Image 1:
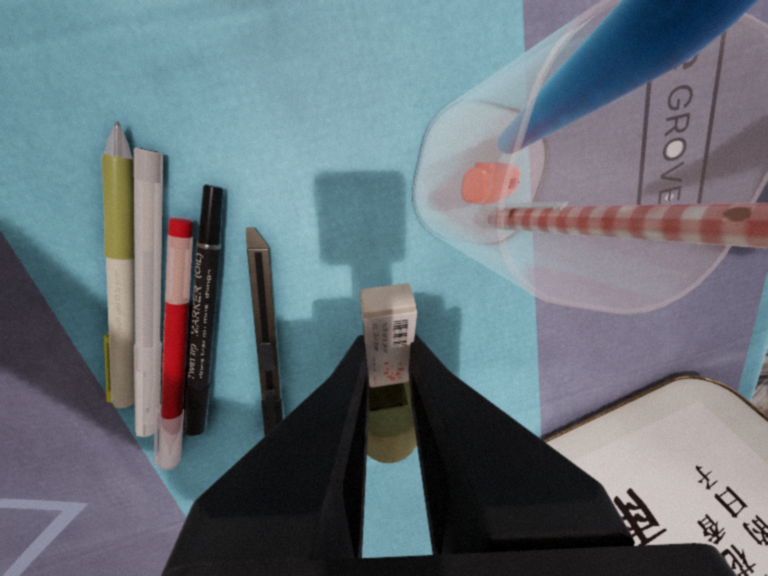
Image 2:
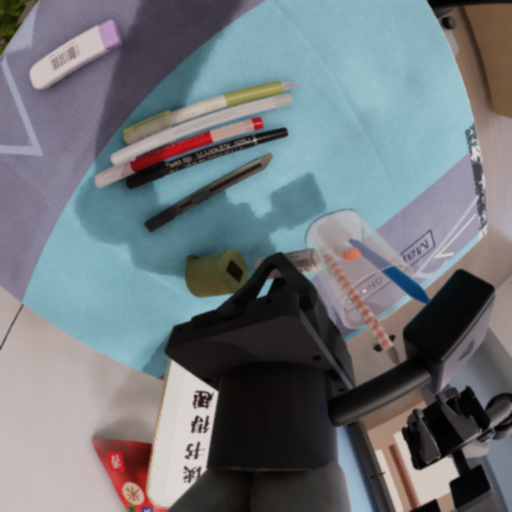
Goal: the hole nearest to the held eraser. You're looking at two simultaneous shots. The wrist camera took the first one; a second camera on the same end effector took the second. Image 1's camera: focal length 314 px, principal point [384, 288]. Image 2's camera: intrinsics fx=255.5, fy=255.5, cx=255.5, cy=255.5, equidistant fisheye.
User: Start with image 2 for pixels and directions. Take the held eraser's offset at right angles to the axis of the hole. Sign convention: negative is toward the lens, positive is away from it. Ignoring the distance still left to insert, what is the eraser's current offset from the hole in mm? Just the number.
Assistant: -1
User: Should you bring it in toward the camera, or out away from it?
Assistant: Out away from it
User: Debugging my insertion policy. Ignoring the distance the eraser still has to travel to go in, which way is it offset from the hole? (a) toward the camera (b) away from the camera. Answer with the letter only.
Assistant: a
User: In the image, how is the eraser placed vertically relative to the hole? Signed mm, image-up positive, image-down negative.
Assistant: -3 mm
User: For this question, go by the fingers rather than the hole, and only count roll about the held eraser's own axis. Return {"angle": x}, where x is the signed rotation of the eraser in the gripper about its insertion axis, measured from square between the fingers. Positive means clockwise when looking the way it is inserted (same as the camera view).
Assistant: {"angle": -7.0}
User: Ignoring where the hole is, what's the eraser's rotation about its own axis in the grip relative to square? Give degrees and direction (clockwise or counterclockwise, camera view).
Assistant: 7.0° counterclockwise
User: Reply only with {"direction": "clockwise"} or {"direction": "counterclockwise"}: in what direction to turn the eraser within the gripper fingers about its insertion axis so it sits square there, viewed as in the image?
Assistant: {"direction": "clockwise"}
